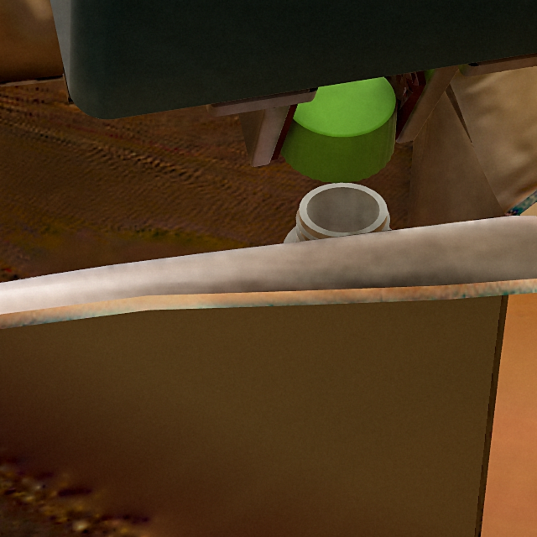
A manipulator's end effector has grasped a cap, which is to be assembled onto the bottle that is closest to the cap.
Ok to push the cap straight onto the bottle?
No. Swing the cap's upper end 2° to the left and 8° away from the viewer, pivoting on its lower end. Shift the cap 0.0022 m to the right and 0.0041 m away from the viewer. Then guide it straight on.
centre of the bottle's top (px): (343, 209)
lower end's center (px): (336, 141)
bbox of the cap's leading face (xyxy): [278, 102, 394, 183]
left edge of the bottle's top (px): (298, 208)
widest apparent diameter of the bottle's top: 88 px
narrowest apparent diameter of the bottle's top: 54 px
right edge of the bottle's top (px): (387, 210)
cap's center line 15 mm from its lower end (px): (339, 100)
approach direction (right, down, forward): [0.01, 0.76, 0.65]
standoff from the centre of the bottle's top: 0.0264 m
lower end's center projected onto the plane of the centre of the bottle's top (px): (335, 218)
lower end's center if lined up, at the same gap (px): (344, 133)
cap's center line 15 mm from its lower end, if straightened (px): (336, 95)
